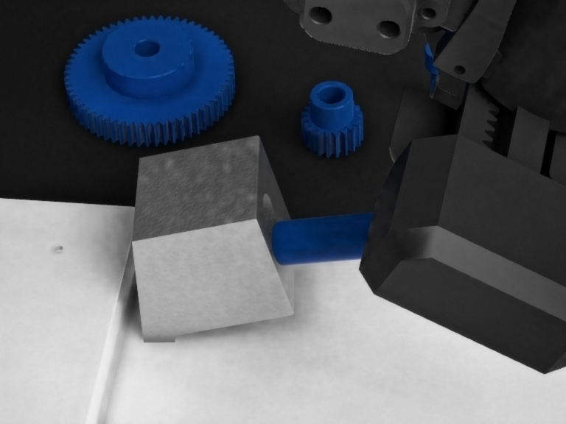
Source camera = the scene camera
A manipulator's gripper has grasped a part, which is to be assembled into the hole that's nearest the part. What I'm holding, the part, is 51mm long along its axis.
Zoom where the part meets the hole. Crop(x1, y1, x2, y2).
crop(230, 170, 420, 360)
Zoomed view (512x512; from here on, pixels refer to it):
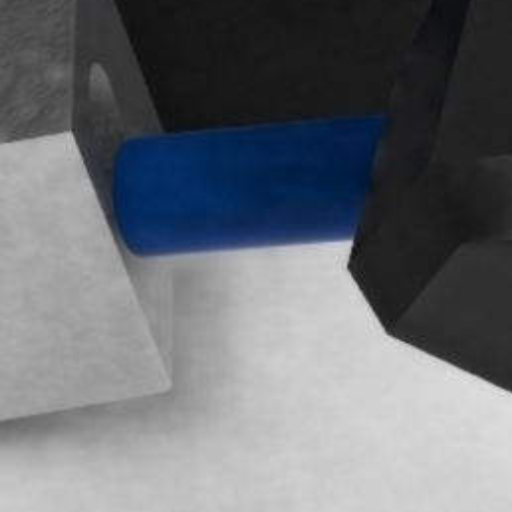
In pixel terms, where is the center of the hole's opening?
(109, 135)
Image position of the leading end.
(131, 198)
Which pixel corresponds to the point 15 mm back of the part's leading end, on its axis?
(249, 188)
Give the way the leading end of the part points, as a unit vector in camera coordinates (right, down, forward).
[-0.92, 0.08, 0.38]
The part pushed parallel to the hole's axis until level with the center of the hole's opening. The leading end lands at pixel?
(118, 200)
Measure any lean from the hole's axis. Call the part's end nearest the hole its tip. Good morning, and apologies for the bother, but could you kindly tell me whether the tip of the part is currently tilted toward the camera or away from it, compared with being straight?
Away
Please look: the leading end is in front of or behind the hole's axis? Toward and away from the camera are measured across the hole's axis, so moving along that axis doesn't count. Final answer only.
in front
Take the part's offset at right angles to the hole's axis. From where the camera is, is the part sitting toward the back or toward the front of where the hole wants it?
front
